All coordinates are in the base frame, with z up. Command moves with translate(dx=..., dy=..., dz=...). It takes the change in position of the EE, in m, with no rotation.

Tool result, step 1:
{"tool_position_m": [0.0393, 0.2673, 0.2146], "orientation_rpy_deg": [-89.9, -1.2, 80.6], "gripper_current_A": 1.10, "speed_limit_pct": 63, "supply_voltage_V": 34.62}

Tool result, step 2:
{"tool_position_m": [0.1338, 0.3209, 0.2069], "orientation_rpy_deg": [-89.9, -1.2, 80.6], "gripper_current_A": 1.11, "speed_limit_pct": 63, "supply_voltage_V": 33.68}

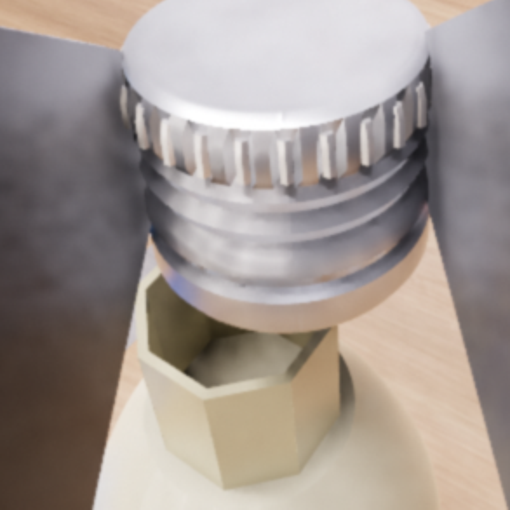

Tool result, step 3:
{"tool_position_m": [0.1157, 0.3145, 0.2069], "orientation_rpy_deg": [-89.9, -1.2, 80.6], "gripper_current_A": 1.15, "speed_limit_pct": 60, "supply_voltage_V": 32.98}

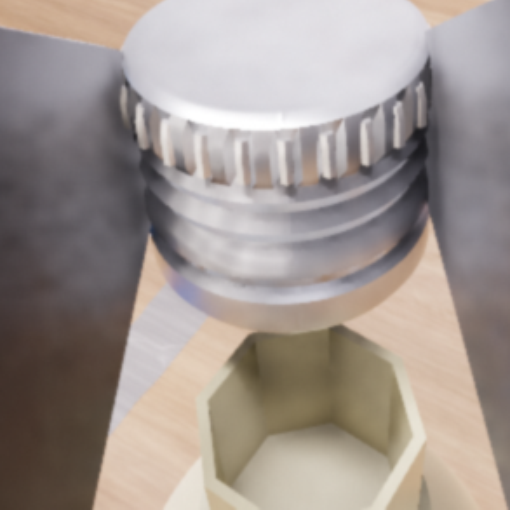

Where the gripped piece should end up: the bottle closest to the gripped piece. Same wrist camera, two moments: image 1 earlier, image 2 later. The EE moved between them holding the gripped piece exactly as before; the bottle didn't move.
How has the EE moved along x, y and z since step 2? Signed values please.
[-0.0181, -0.0064, 0.0000]
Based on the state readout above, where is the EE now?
[0.1157, 0.3145, 0.2069]
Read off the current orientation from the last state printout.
[-89.9, -1.2, 80.6]
